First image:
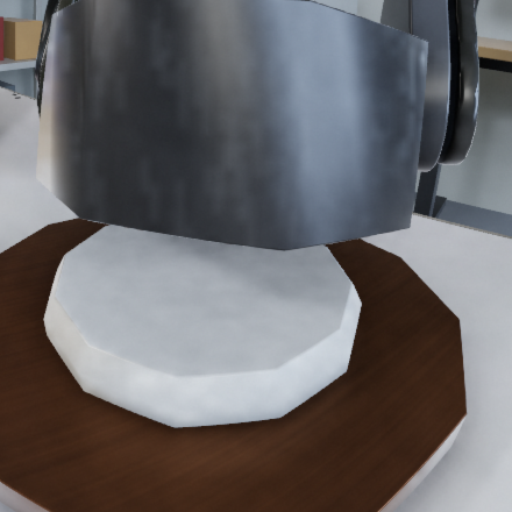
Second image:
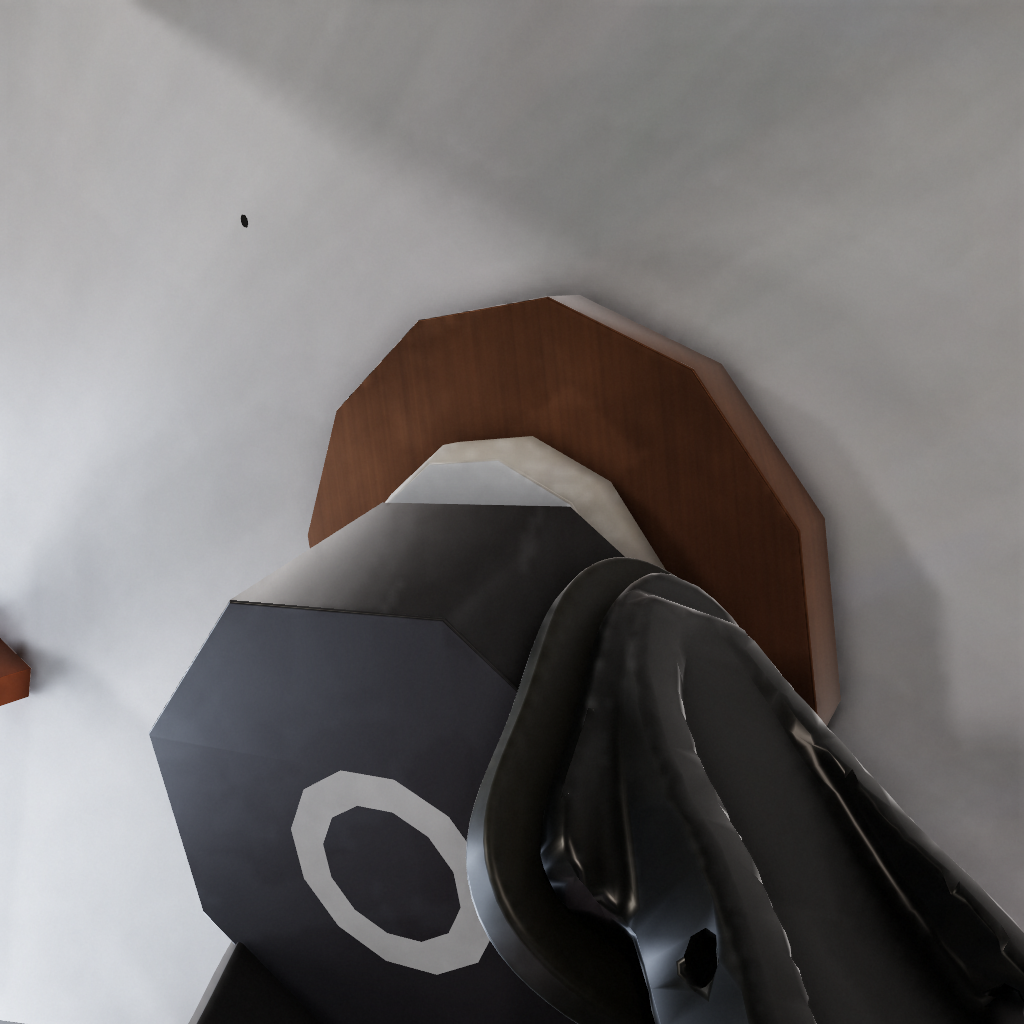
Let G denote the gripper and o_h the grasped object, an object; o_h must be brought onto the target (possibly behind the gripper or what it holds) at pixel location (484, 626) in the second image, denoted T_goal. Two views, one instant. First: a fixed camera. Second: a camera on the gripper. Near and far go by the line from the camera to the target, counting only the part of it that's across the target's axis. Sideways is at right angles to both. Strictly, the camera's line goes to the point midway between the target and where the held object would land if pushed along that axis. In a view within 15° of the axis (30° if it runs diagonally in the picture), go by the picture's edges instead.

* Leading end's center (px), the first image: (223, 195)
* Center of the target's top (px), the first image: (203, 273)
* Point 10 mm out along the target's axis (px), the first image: (204, 216)
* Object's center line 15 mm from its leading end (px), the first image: (232, 110)
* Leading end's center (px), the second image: (511, 729)
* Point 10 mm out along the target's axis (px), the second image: (435, 647)
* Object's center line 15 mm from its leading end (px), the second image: (452, 800)
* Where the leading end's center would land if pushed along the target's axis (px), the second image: (547, 708)
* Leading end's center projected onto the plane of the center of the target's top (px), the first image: (222, 233)

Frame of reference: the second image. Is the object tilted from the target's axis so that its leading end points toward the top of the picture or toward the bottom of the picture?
Up

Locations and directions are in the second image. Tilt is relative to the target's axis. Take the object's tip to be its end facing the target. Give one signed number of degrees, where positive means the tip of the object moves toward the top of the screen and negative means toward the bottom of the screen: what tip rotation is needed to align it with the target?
-13

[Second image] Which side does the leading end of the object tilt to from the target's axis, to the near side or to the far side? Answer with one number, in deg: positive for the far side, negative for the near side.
3

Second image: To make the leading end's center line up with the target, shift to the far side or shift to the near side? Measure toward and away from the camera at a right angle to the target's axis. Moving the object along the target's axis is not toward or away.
Far side

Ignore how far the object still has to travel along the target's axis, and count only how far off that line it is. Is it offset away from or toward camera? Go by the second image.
Toward

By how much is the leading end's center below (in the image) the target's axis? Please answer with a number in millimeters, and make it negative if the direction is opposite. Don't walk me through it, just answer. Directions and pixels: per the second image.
13.3

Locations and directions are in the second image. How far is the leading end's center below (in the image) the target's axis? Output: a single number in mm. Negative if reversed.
13.3

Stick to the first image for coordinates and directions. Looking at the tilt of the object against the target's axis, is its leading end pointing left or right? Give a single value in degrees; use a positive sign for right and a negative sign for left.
-3

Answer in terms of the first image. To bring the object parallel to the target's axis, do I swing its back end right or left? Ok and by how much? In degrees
3° left

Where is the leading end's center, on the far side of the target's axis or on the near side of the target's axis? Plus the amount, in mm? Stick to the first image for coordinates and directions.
13.5 mm to the far side

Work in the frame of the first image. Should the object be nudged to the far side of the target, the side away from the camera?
No
